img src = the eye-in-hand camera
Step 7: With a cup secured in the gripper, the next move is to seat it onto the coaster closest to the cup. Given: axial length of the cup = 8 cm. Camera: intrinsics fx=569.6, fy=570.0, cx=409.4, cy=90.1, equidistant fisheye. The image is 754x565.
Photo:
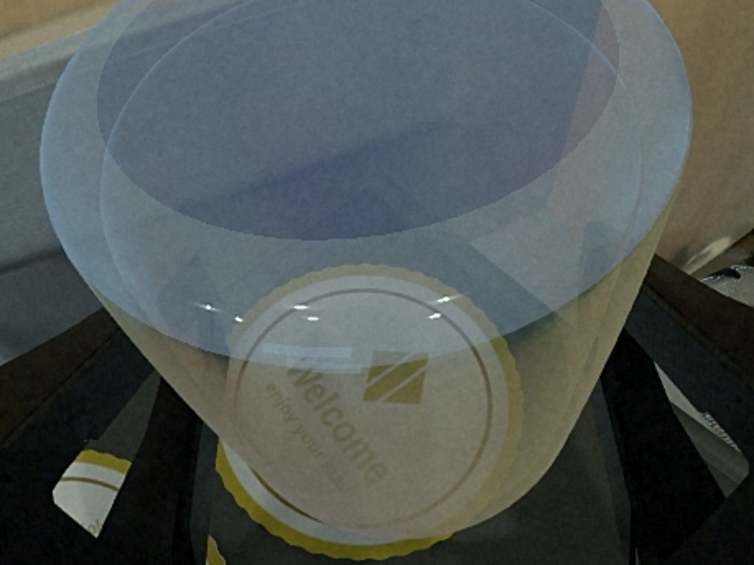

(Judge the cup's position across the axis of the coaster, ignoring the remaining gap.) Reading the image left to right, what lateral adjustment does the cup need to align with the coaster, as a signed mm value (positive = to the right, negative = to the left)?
-10.7 mm
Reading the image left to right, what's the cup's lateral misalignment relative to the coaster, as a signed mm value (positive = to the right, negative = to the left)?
+10.7 mm
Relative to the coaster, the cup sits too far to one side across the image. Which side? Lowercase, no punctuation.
right
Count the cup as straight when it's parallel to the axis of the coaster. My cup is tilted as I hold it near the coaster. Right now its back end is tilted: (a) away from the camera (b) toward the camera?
a
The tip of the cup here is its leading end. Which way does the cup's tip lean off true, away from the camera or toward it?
Toward
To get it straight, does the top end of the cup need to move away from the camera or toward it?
Toward
